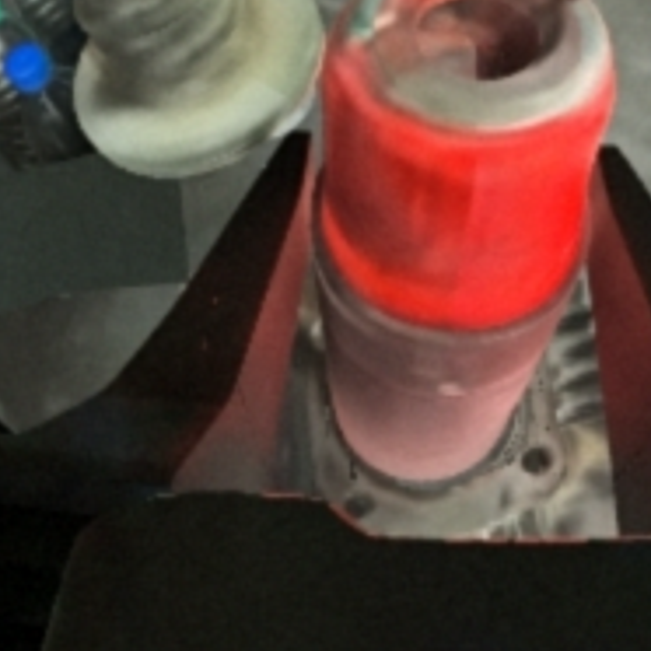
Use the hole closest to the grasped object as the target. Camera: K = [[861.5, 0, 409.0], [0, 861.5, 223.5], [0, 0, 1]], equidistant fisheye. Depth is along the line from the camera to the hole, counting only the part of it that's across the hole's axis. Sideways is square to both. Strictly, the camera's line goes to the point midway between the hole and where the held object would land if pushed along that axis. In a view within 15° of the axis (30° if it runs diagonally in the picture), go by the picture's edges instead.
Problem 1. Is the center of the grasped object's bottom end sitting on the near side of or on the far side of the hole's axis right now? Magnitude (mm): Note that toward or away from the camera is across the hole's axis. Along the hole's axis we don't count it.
0.3 mm to the near side
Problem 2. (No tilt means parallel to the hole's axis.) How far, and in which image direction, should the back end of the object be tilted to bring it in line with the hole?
12° to the left
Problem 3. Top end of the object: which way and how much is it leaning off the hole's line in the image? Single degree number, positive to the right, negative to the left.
12°
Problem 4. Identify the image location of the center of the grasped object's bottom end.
(421,396)
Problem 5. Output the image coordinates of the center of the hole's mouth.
(428,405)
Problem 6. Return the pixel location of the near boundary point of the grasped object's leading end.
(465,470)
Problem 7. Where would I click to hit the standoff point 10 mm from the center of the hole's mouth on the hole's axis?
(423,396)
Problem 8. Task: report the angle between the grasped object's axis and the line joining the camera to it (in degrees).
19
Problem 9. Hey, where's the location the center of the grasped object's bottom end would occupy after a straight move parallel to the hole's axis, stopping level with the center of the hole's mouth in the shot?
(427,406)
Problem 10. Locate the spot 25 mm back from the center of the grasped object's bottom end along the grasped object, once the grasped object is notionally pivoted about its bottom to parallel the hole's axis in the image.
(406,370)
